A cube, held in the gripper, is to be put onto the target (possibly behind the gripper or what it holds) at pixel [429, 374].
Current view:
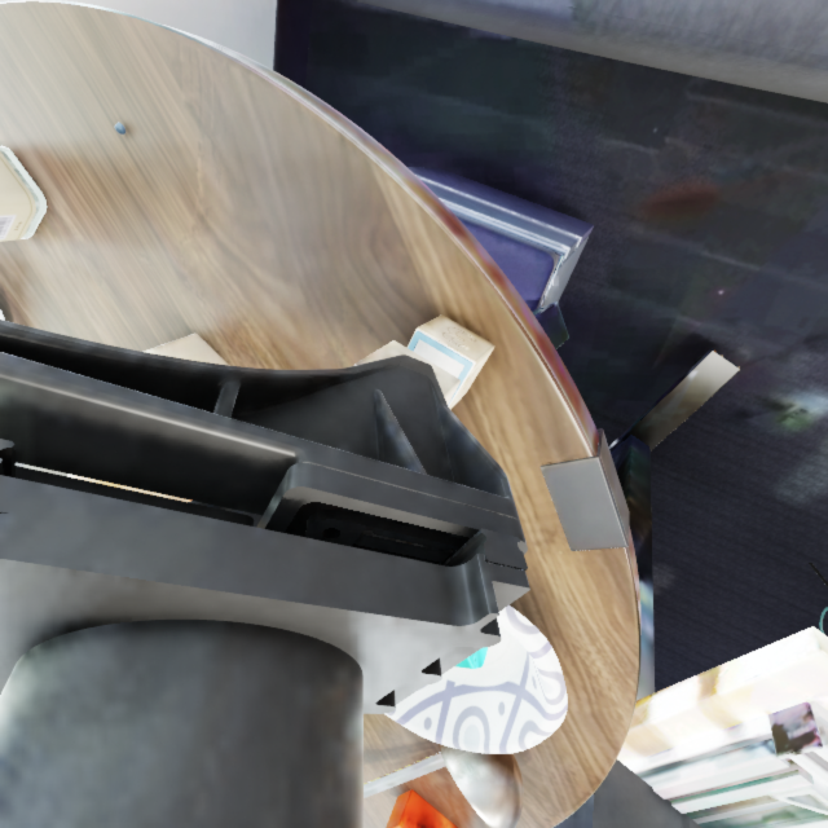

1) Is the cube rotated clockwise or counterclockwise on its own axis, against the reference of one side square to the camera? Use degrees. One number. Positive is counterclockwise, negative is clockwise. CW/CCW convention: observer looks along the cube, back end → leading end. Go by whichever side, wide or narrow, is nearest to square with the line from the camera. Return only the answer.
16

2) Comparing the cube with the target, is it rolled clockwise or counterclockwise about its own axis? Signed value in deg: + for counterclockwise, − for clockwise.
1

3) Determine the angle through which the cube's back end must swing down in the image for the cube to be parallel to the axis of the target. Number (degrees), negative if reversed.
-1
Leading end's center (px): (412,389)
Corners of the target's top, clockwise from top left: (415,328), (473,364), (443,416), (390,382)
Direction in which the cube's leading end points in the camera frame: [0.39, -0.44, 0.81]
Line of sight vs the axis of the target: 30°
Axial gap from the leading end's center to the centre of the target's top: 17.9 mm
